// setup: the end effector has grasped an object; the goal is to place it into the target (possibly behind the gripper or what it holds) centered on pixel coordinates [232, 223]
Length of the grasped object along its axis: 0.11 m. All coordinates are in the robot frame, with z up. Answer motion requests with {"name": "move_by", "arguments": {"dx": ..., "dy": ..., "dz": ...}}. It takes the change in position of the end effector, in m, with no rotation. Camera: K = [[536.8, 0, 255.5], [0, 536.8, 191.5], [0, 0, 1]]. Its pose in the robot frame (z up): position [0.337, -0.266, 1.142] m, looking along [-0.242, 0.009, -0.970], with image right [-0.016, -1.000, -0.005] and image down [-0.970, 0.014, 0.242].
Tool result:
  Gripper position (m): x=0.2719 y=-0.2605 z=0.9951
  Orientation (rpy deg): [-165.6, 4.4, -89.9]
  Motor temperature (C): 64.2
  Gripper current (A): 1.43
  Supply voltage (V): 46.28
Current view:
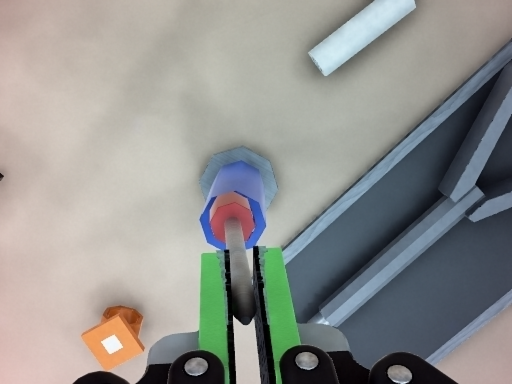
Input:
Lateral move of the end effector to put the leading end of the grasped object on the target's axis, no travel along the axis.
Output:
{"name": "move_by", "arguments": {"dx": -0.0086, "dy": -0.0002, "dz": 0.0000}}
